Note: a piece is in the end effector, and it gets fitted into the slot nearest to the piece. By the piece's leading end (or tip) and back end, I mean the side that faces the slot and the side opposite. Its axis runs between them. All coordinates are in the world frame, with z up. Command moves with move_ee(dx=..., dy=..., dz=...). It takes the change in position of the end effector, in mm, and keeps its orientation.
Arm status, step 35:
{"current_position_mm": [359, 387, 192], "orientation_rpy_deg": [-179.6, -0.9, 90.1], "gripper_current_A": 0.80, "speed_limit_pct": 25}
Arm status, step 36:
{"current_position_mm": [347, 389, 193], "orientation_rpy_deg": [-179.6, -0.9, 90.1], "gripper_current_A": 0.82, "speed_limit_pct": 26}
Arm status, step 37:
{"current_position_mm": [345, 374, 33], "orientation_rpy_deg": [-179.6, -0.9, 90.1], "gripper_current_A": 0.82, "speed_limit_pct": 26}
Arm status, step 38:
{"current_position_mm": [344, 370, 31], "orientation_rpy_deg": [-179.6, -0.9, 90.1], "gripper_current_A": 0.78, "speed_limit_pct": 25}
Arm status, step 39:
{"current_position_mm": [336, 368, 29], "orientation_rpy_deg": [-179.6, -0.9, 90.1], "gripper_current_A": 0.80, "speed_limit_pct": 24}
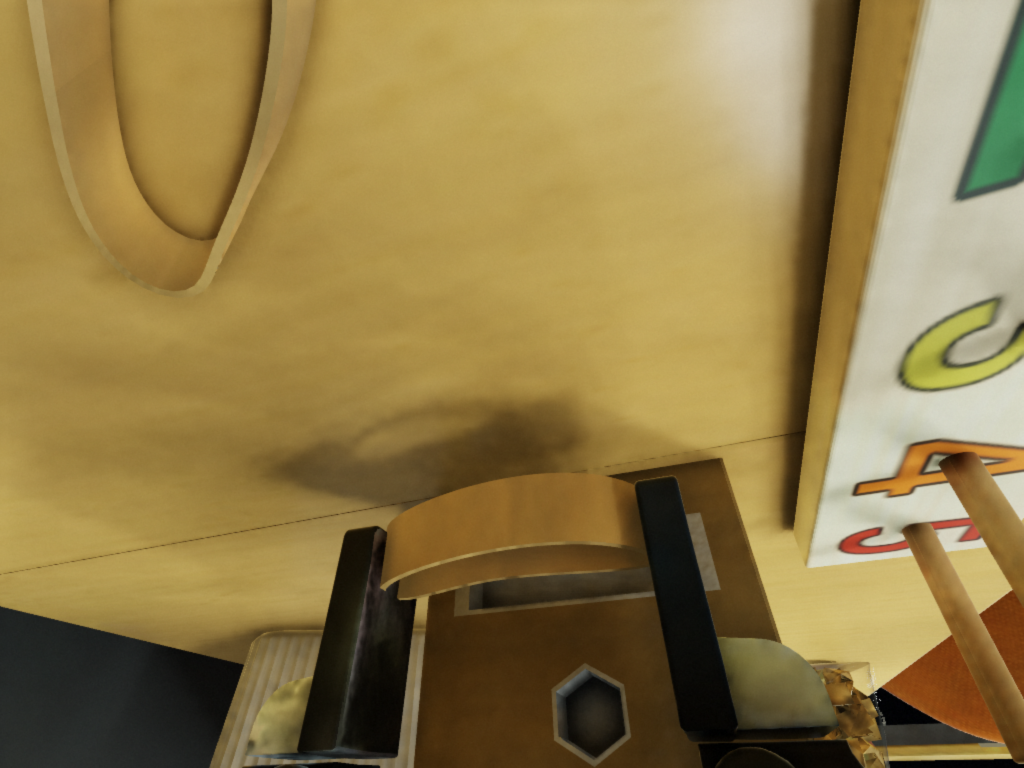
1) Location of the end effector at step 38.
[344, 370, 31]
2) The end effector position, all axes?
[336, 368, 29]
